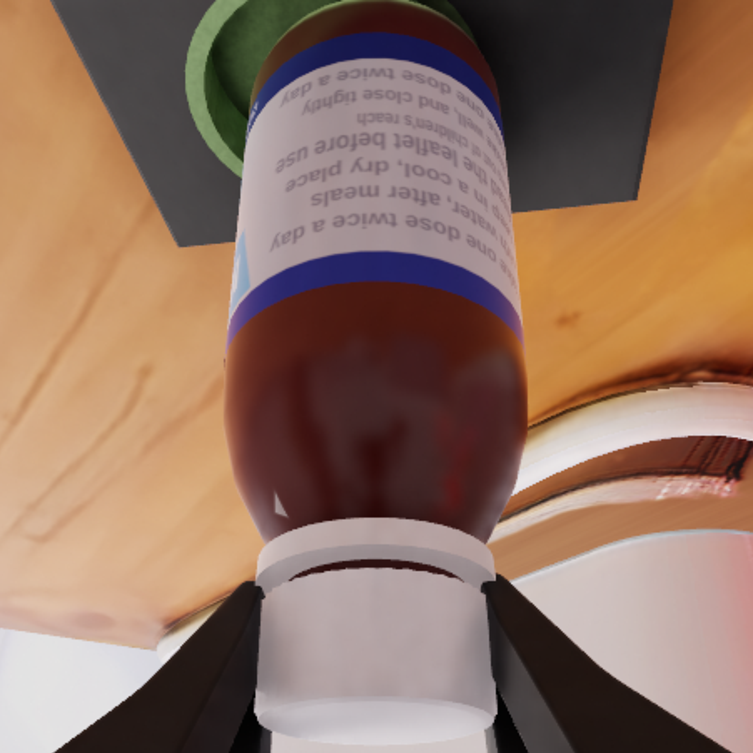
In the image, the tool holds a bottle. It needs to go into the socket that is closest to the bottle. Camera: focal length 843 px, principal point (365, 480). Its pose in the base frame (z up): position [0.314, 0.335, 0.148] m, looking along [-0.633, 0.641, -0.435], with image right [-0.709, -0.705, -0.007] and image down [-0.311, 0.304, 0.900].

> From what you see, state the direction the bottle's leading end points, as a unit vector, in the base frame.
[-0.01, 0.02, -1.00]
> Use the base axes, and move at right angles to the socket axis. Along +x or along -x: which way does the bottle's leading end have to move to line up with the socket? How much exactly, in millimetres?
+x, 5 mm
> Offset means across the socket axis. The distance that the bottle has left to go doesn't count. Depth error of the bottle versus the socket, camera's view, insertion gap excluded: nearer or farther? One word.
nearer
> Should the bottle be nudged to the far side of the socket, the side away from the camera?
Yes
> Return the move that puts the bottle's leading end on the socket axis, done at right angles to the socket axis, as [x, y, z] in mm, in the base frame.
[4.6, 5.6, 0.0]
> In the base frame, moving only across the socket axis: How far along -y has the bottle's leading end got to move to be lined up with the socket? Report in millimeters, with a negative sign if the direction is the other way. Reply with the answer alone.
-6
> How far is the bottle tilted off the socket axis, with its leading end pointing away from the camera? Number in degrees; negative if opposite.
1
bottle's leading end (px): (374, 104)
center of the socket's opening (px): (335, 101)
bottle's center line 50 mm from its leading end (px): (374, 322)
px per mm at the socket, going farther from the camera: 4.5
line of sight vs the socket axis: 40 degrees
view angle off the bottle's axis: 39 degrees
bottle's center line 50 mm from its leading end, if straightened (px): (373, 326)
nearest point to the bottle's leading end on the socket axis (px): (335, 107)
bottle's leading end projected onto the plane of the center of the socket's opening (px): (374, 98)
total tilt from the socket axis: 1 degree
